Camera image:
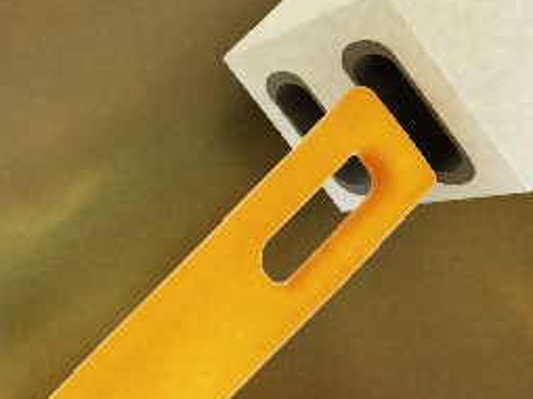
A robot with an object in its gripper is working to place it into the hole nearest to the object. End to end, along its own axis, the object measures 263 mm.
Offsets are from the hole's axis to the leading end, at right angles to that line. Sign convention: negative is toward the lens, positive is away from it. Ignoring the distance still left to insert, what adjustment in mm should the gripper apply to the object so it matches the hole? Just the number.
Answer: 3

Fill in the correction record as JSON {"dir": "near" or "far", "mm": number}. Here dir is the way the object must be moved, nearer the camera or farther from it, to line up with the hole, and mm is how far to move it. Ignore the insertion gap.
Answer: {"dir": "far", "mm": 3}

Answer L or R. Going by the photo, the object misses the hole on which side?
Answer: R
